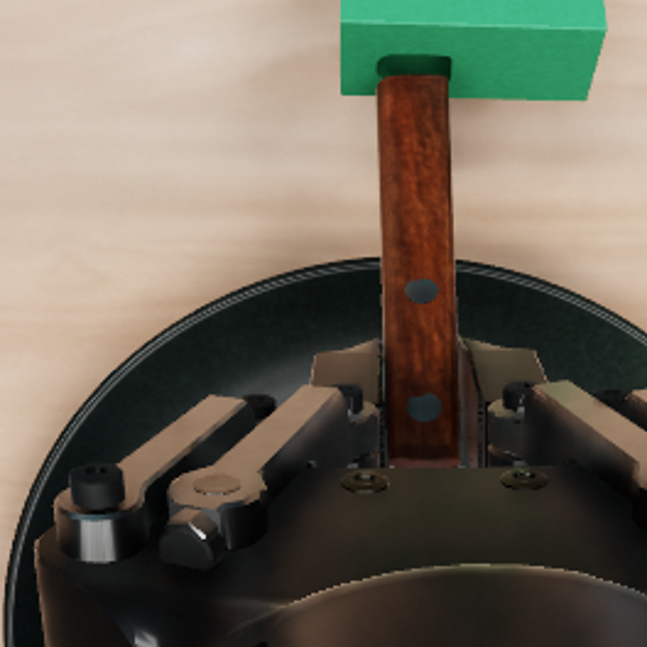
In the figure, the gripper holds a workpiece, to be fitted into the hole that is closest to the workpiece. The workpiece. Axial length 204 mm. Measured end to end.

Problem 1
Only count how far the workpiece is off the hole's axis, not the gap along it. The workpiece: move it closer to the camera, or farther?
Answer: Closer

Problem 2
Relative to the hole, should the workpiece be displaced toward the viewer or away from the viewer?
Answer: Toward the viewer

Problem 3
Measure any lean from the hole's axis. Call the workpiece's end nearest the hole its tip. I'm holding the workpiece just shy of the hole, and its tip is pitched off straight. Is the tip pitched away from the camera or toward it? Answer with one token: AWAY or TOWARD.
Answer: AWAY
